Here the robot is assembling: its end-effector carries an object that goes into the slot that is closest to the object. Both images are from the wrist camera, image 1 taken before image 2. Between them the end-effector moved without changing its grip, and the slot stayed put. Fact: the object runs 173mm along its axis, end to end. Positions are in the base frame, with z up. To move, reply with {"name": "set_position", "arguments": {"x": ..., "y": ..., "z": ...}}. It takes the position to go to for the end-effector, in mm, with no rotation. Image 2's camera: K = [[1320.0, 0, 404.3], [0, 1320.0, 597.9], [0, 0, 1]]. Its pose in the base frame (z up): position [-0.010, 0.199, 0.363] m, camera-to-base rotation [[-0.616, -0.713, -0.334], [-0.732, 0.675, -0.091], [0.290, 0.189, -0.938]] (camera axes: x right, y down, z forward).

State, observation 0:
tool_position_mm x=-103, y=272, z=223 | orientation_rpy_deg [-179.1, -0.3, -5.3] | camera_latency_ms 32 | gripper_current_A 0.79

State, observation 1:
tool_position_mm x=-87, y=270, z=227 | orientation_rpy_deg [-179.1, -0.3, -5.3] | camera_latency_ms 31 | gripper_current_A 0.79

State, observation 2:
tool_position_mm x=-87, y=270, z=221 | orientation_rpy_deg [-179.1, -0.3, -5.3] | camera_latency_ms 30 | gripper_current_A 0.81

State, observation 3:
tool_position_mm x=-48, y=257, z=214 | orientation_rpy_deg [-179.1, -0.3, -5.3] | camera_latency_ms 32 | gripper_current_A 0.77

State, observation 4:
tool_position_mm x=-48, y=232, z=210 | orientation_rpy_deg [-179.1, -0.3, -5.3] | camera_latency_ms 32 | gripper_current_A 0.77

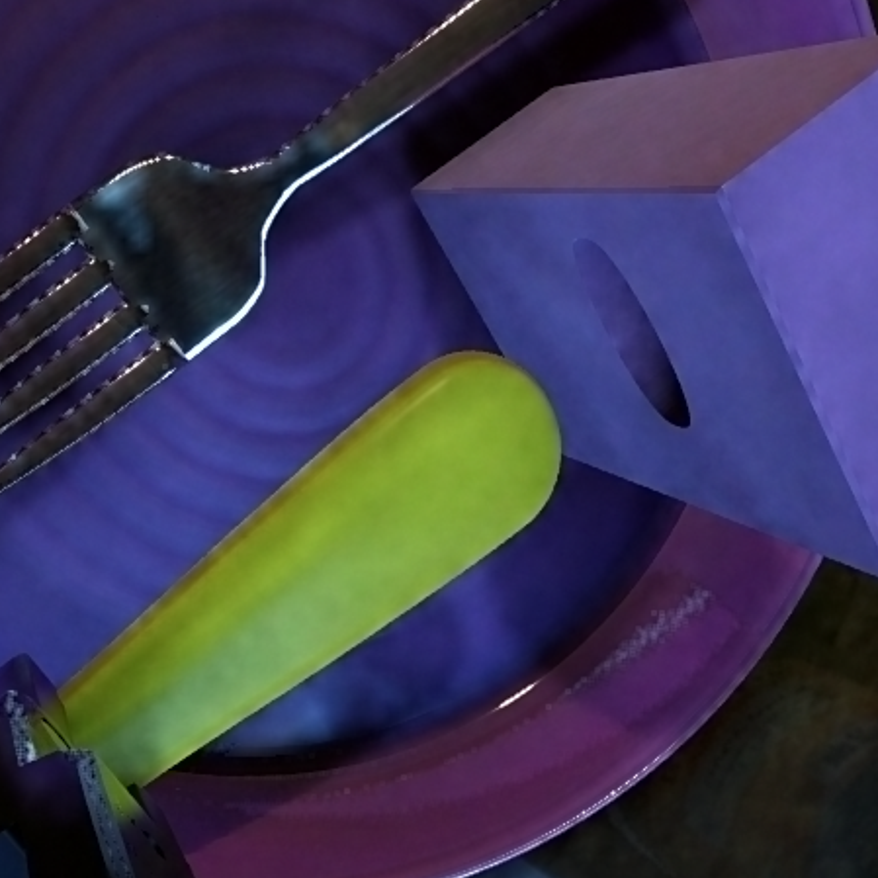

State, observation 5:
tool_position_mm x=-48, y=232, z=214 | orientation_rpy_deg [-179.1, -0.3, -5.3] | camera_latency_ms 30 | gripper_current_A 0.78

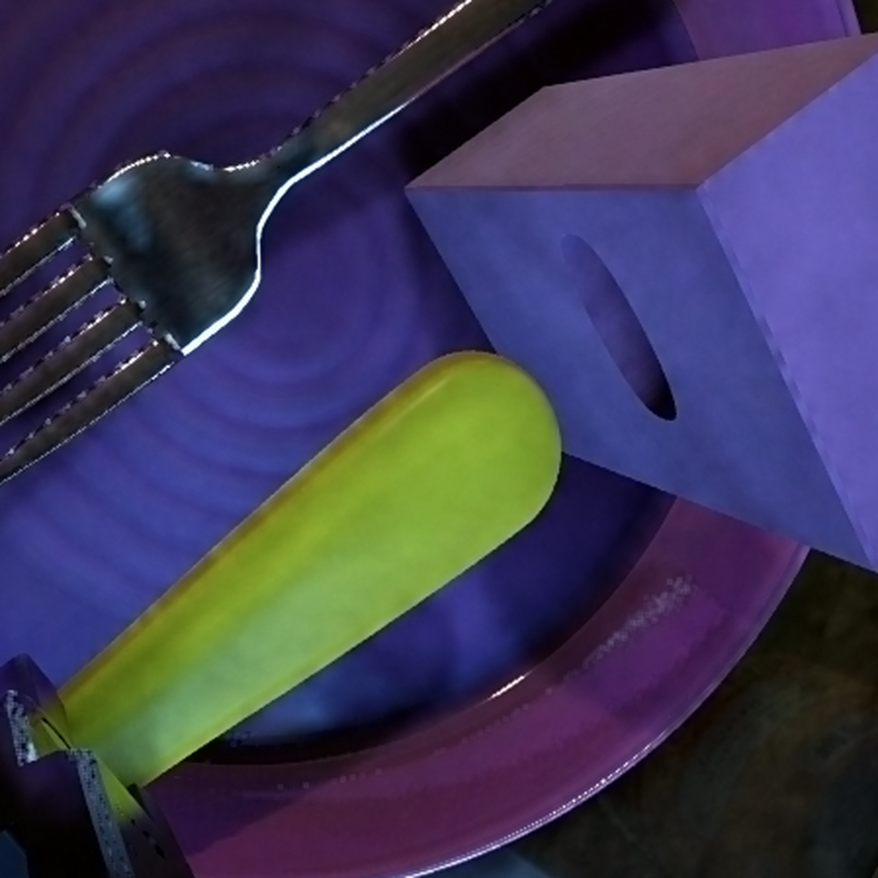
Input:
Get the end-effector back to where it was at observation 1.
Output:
{"name": "set_position", "arguments": {"x": -87, "y": 270, "z": 227}}

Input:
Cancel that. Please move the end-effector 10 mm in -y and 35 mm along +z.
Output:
{"name": "set_position", "arguments": {"x": -48, "y": 222, "z": 249}}

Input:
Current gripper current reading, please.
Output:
0.78 A
